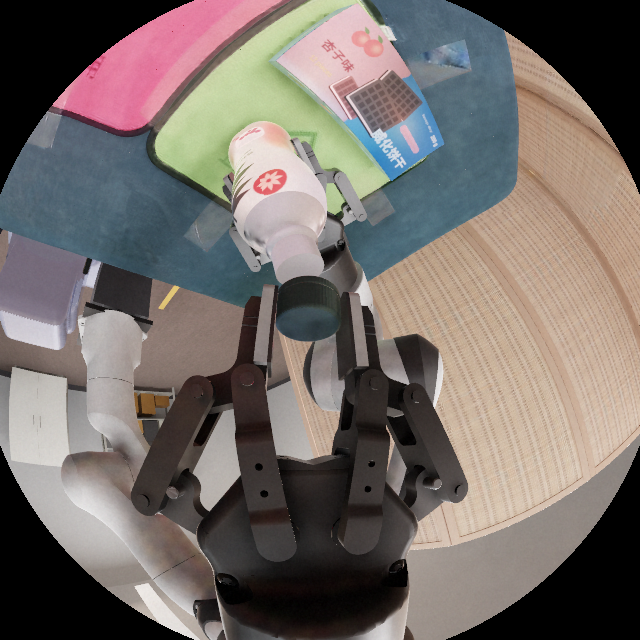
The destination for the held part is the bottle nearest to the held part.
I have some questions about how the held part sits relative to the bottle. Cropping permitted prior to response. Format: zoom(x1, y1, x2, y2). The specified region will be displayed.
zoom(250, 200, 390, 340)
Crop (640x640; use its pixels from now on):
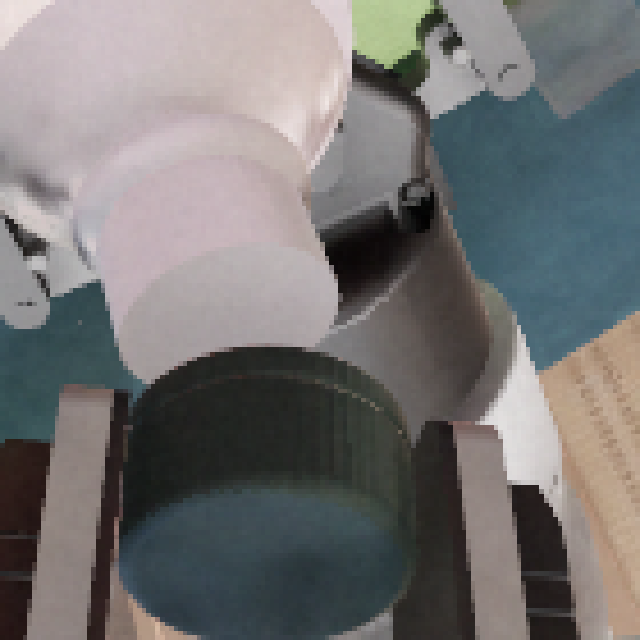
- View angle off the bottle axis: 53°
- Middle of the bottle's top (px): (230, 325)
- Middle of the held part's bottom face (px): (265, 445)
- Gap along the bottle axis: 17.1 mm
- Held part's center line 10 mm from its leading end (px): (266, 518)

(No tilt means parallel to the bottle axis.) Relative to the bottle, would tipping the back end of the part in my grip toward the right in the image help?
Yes

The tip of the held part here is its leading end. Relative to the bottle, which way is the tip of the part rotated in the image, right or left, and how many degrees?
Right, 13 degrees
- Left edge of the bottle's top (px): (122, 361)

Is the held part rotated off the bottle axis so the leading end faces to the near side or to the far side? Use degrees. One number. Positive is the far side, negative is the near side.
11

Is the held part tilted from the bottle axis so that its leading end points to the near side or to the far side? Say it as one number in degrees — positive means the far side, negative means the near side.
11
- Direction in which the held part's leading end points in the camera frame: [-0.04, -0.82, 0.57]
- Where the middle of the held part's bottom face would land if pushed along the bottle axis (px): (227, 327)
